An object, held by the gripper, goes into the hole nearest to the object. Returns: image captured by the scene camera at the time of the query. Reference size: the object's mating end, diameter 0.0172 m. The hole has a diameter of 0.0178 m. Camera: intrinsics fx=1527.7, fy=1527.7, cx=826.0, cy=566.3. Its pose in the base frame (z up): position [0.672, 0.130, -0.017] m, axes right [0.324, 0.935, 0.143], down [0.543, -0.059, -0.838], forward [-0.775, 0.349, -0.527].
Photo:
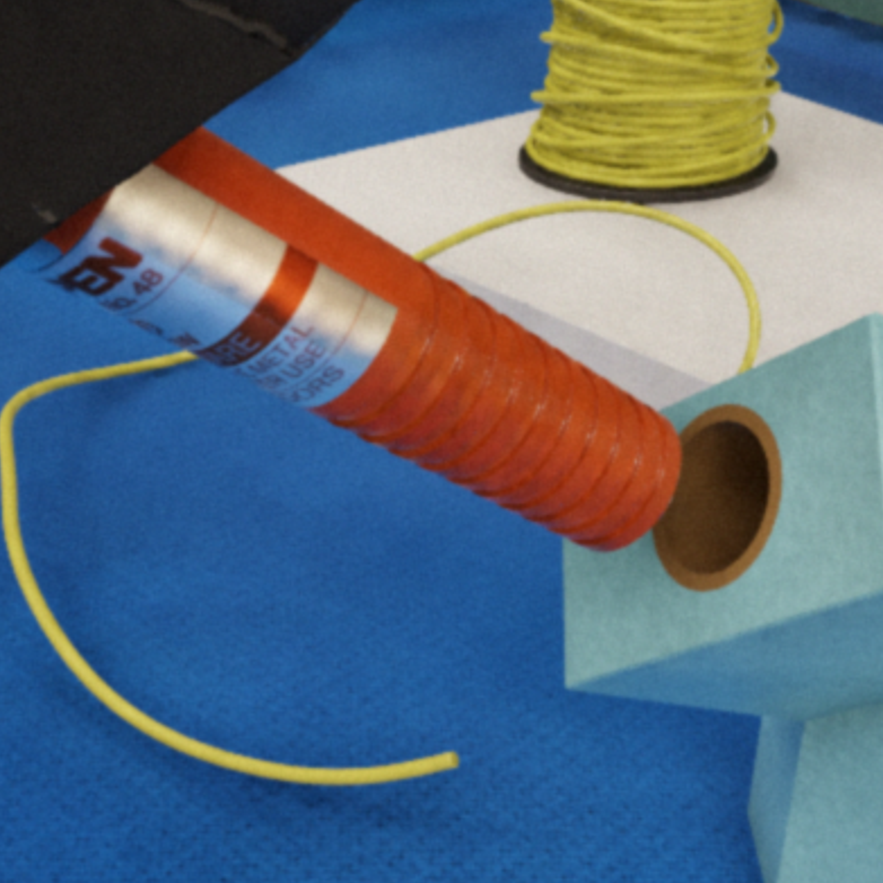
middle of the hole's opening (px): (714, 497)
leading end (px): (626, 482)
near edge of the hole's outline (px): (765, 511)
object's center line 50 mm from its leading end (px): (234, 263)
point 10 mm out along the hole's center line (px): (647, 479)
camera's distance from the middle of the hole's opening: 17.4 cm
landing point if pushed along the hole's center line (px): (699, 502)

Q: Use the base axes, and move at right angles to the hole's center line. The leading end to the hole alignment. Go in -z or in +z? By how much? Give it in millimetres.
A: +z, 1.5 mm

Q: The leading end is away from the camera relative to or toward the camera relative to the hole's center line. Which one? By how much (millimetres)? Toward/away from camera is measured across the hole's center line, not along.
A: away, 2.3 mm

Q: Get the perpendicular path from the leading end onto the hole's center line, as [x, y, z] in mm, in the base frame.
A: [1.6, 1.2, 1.5]

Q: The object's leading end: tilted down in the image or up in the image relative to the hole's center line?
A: down

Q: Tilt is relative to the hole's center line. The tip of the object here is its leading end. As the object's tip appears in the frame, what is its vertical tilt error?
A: Tip tilted down

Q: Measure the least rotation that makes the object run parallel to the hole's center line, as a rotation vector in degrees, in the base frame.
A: [11, 3, 0]

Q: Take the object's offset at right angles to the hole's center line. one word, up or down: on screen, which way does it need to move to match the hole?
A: up

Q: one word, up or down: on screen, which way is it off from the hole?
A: down

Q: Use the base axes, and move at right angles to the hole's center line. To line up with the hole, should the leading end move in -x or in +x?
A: +x

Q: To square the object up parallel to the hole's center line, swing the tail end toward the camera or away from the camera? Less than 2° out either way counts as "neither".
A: away

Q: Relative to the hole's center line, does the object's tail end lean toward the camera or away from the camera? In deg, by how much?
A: toward, 3.9°
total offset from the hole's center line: 2.5 mm
